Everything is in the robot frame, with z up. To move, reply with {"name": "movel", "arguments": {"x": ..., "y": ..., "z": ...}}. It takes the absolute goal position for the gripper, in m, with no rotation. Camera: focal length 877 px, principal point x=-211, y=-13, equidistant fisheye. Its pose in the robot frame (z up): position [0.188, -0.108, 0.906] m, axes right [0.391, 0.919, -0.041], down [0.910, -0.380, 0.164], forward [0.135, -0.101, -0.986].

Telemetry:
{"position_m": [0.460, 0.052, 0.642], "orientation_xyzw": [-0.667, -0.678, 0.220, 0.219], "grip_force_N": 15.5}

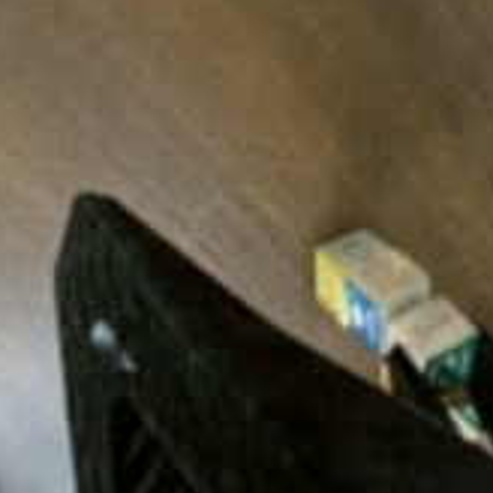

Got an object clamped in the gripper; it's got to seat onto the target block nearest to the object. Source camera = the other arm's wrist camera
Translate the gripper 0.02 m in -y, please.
{"name": "movel", "arguments": {"x": 0.460, "y": 0.032, "z": 0.642}}

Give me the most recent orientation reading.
[-0.667, -0.678, 0.220, 0.219]
